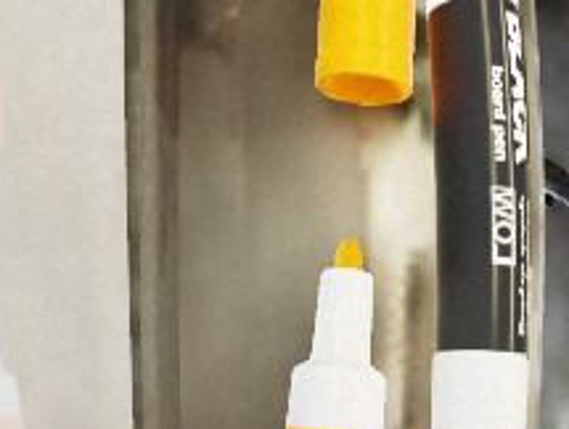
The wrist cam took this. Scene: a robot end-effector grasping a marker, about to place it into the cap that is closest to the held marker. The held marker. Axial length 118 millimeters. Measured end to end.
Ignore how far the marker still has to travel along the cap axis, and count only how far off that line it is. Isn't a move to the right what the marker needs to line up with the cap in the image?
Yes
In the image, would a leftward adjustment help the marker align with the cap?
No
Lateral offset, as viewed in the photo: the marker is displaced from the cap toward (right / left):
Left
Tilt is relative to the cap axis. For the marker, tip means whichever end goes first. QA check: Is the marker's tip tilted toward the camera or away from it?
The tip is tilted 4.8° away from the camera.
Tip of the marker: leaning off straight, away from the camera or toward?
Away
